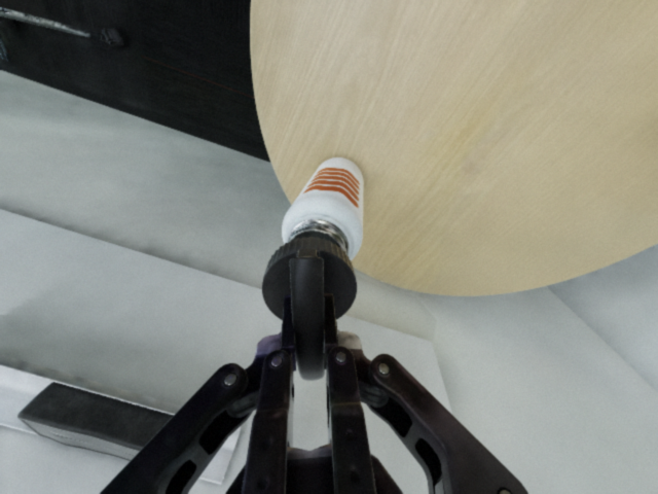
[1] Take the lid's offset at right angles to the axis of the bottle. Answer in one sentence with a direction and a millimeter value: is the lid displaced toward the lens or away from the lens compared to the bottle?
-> It is displaced 9.5 mm toward the lens.
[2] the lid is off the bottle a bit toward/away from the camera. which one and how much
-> toward, 9.5 mm
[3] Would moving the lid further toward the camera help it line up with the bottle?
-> No
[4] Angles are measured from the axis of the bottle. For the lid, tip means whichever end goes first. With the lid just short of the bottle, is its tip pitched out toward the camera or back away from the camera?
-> Back away from the camera
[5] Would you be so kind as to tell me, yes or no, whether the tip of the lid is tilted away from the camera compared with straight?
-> Yes
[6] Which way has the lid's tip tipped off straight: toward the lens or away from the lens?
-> Away from the lens, by 10°.
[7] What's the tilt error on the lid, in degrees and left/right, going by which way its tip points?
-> 9° left
